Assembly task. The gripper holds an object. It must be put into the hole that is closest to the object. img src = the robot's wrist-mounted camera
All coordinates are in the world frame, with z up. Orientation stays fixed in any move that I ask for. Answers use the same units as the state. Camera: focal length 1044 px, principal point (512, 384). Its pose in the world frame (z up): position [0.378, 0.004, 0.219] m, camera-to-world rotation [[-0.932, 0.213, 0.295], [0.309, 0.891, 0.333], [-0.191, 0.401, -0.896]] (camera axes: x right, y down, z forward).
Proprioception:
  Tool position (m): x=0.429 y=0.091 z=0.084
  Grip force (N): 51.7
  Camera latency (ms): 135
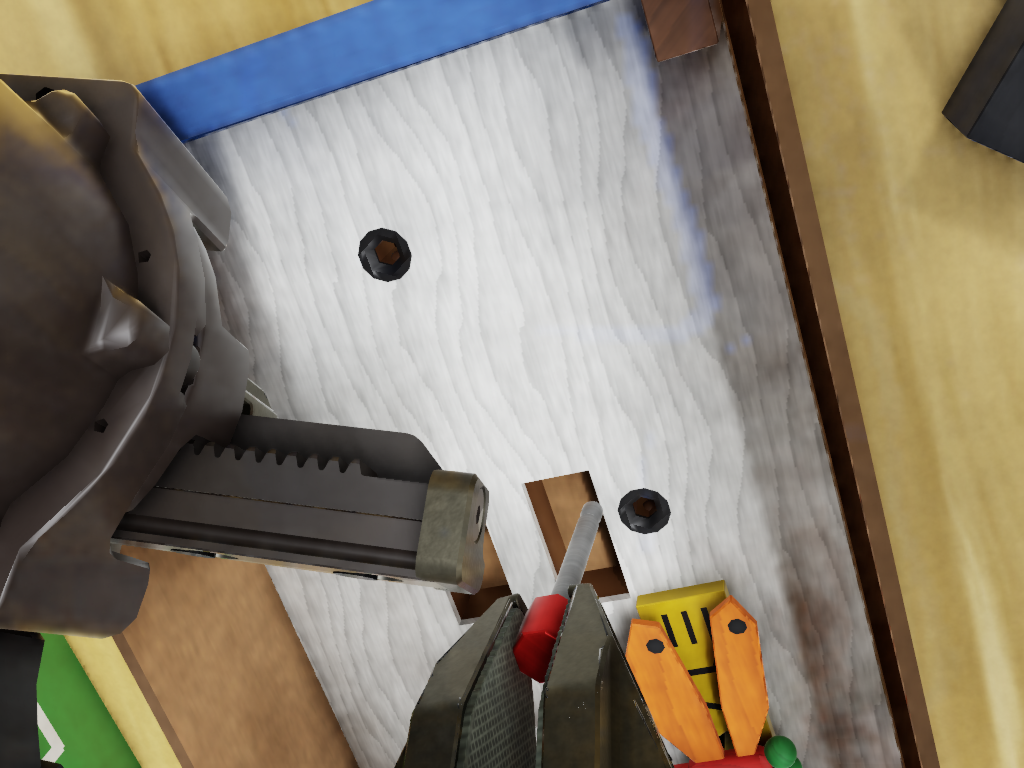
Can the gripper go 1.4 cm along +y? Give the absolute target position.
x=0.429 y=0.105 z=0.084

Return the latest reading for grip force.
51.7 N

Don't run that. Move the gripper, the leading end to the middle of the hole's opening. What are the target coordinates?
x=0.421 y=0.096 z=0.081
